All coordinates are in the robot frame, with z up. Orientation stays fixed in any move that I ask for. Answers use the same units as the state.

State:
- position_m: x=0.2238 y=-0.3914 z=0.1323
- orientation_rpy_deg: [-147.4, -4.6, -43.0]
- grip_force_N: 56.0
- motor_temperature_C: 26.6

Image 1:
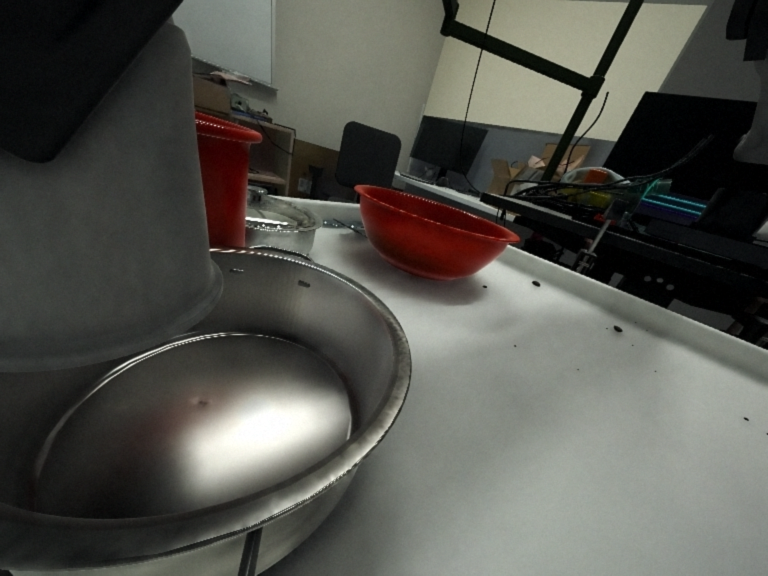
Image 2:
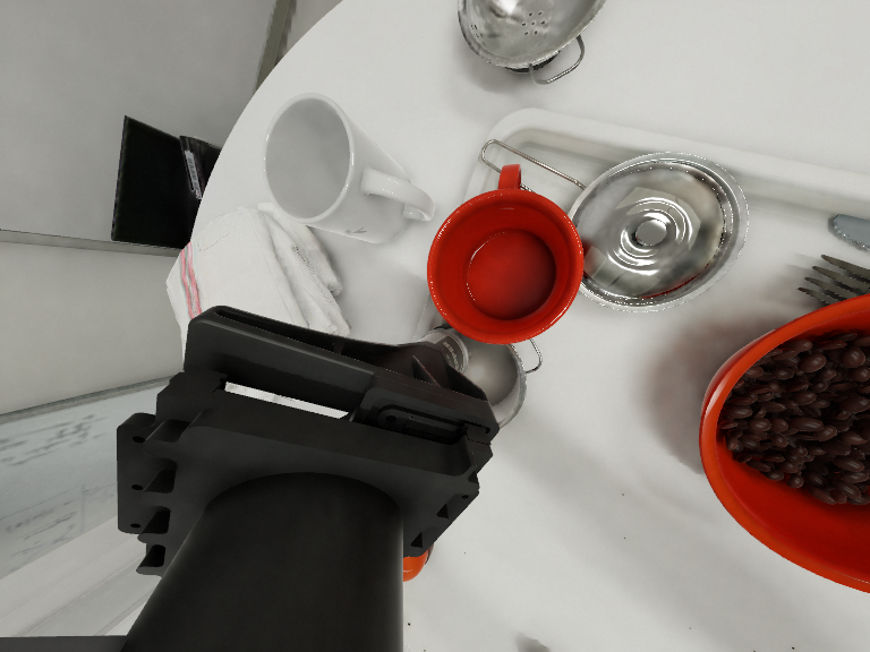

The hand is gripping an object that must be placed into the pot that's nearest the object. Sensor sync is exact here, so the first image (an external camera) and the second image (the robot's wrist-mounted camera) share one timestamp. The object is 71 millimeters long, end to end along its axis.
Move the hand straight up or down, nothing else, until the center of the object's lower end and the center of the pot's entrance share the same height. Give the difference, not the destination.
x=0.0000 y=0.0000 z=-0.0049
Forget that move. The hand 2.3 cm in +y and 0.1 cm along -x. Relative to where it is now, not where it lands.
x=-0.0010 y=0.0230 z=0.0000
